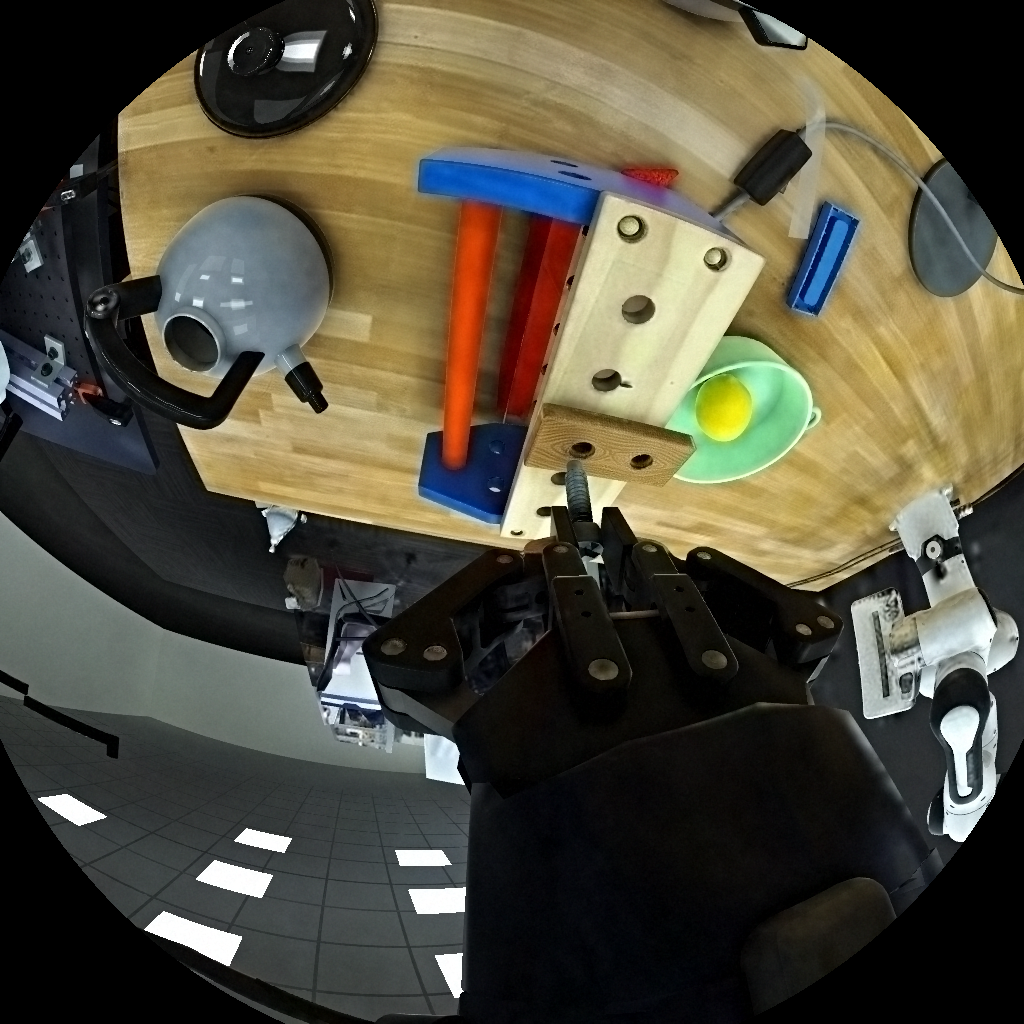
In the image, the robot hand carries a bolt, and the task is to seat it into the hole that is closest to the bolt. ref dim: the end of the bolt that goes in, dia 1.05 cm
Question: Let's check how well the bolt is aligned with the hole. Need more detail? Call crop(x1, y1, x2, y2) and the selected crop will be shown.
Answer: crop(500, 420, 630, 550)
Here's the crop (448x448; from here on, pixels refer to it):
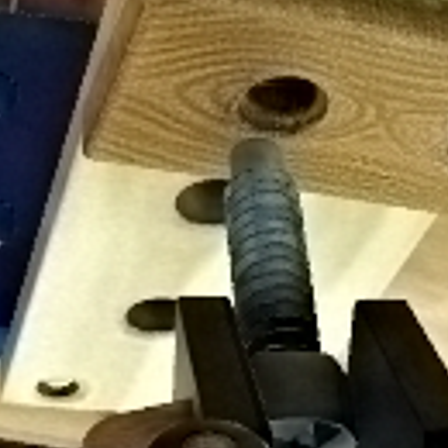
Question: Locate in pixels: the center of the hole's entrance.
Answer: (282, 107)
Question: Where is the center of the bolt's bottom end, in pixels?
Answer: (255, 155)
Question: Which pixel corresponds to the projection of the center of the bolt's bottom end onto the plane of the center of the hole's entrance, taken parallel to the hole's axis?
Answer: (251, 119)
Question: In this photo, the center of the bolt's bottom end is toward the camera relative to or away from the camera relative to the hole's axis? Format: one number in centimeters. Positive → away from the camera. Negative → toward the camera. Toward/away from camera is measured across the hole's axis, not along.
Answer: 0.2
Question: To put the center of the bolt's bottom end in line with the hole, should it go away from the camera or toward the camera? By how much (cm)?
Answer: 0.2 cm toward
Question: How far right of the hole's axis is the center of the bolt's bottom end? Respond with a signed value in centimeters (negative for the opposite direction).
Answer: -0.5
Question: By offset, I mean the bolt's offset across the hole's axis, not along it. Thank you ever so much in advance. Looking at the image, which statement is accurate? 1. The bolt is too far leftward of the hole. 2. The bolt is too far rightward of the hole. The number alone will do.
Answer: 1
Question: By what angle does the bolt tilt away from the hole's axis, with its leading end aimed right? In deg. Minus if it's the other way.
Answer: -0.7
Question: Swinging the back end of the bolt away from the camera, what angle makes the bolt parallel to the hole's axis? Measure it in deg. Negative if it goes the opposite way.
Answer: 6.3
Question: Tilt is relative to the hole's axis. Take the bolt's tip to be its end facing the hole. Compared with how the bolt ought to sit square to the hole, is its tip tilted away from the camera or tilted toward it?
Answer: Away from the camera
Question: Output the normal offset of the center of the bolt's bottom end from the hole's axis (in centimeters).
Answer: 0.5
